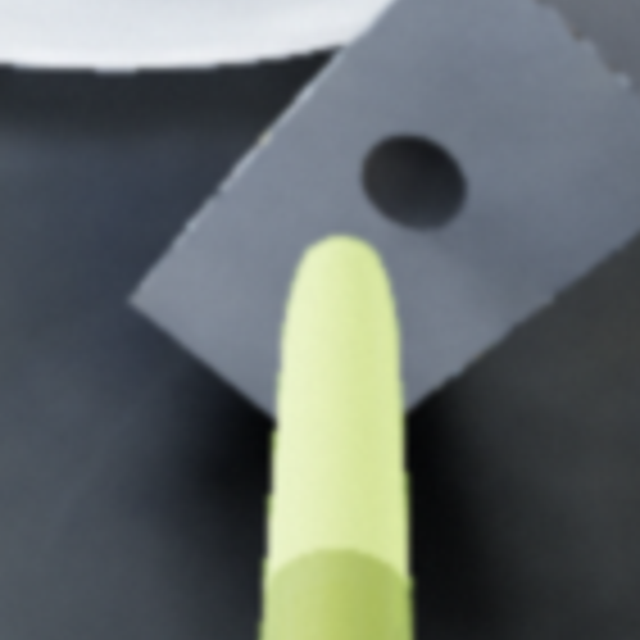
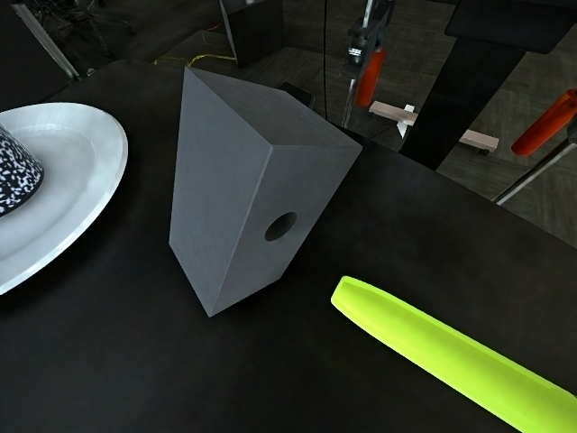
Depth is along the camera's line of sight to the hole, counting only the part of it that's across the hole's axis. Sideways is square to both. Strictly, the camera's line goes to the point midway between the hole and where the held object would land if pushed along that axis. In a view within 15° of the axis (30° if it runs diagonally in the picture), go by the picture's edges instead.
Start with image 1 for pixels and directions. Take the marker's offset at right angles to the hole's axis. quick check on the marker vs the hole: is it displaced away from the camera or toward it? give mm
toward the camera, 3.9 mm
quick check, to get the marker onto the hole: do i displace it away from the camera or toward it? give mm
away from the camera, 3.9 mm
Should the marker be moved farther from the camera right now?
Yes
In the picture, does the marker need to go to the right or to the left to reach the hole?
It needs to go to the right.
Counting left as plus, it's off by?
2.0 mm
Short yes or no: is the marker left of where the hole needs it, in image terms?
Yes
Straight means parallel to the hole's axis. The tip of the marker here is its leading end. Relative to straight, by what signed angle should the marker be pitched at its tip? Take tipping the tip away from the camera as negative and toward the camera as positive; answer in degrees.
+9°
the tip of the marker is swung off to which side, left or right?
left
